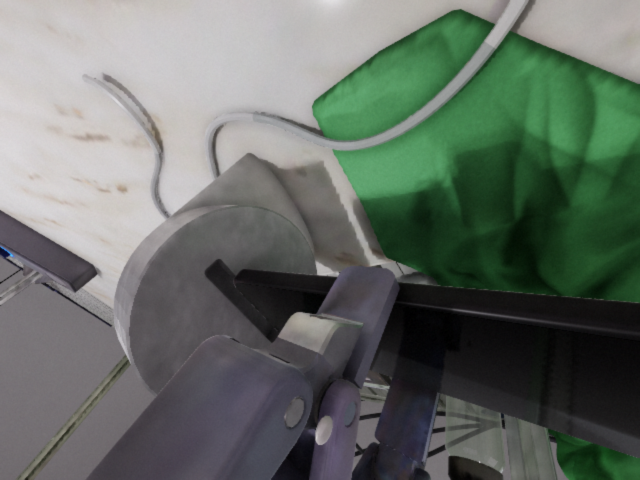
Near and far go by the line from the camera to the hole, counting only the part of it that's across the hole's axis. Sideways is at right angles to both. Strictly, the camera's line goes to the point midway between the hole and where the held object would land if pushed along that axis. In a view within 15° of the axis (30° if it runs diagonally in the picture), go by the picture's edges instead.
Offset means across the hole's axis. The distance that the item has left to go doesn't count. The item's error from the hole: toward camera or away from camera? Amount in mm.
Away from camera, 8 mm.

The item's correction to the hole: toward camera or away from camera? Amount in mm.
Toward camera, 8 mm.

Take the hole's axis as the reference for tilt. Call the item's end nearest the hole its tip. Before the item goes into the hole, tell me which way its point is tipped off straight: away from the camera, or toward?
Toward

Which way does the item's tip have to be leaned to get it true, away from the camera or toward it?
Away

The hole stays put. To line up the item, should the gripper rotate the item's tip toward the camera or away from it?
Rotate the tip 2° away from the camera.

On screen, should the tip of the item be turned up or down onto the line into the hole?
up

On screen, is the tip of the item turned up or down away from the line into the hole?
down

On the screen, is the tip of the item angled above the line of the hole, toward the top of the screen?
No
